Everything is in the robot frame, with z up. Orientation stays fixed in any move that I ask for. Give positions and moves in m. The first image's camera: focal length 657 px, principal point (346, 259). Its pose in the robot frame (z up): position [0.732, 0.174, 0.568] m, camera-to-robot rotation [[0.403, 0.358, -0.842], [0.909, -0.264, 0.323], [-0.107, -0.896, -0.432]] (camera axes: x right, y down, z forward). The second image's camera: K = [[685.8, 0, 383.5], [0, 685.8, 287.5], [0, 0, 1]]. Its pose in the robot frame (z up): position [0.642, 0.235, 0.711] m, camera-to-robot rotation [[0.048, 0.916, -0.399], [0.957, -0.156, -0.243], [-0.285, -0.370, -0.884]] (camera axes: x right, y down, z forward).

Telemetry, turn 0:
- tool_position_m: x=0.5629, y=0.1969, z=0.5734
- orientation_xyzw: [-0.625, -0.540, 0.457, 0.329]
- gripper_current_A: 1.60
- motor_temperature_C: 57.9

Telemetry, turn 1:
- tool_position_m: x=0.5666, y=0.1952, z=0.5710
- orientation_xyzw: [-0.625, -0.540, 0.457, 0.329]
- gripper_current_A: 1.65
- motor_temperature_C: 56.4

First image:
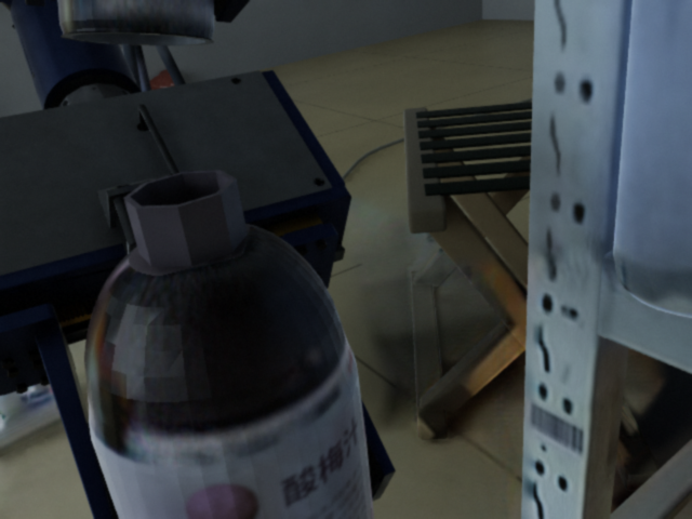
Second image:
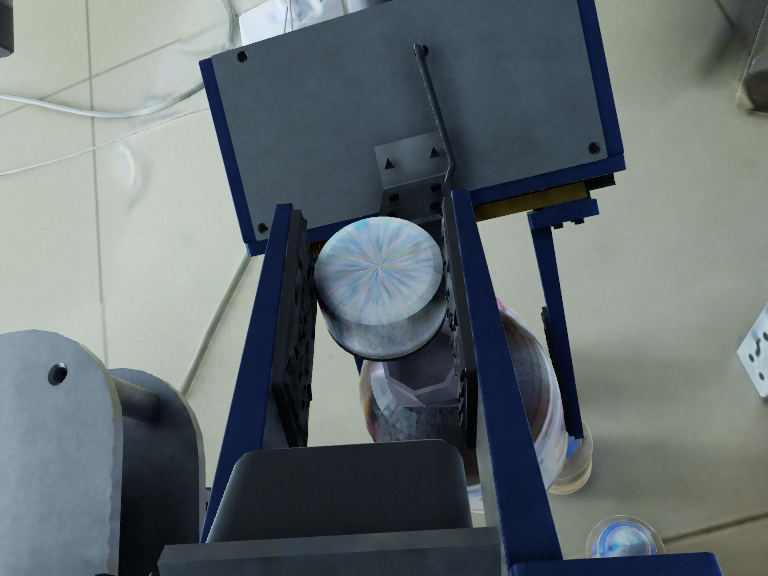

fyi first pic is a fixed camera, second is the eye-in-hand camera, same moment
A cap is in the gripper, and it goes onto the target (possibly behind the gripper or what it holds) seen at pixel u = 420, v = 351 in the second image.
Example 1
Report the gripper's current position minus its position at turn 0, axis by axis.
x=0.0037, y=-0.0017, z=-0.0024

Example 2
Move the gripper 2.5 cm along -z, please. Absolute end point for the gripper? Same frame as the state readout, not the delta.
x=0.5666, y=0.1952, z=0.5460
